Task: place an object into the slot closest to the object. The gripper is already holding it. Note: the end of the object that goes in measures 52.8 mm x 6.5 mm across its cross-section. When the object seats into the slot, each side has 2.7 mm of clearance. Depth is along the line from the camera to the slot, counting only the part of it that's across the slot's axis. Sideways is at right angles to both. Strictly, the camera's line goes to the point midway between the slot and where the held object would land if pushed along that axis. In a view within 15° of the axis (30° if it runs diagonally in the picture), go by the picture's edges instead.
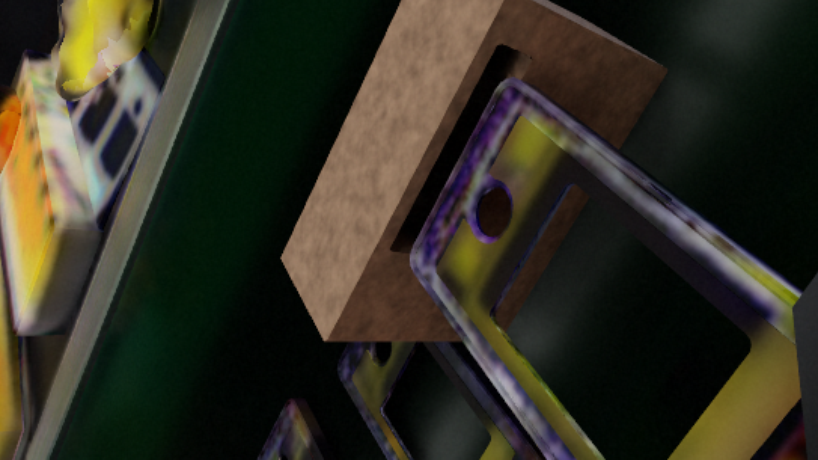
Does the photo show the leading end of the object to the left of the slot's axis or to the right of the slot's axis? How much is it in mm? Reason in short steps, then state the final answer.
Leading end at [461, 172], slot at [458, 157]
Gap along the axis ≈ 5.9 mm
Pushed straight in, it lands at [449, 159]
Its miss has a component of 8.6 px to the left
Scale that way ≈ 4.15 px/mm
Offset = 8.6 / 4.15 = 2.1 mm
Answer: 2.1 mm left
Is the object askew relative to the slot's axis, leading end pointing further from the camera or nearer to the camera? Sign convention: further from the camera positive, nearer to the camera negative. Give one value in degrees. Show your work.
Leading end at [461, 172]
50 mm back along its center line: [593, 312]
If it were straight, that would be at [595, 312]
The difference has a component of 1.5 px nearer to the camera
At about 2.62 px/mm, that's 1.5 / 2.62 = 0.6 mm
Its back end leans asin(0.6 / 50) = 1° that way, so its leading end points further from the camera
Answer: 1
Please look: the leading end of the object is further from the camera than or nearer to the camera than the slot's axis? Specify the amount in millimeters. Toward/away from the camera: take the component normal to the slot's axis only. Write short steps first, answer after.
Leading end at [461, 172], slot at [458, 157]
Gap along the axis ≈ 5.9 mm
Pushed straight in, it lands at [449, 159]
Its miss has a component of 5.1 px nearer to the camera
Scale that way ≈ 2.95 px/mm
Offset = 5.1 / 2.95 = 1.7 mm
Answer: 1.7 mm nearer
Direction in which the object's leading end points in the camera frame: [-0.51, -0.53, 0.68]
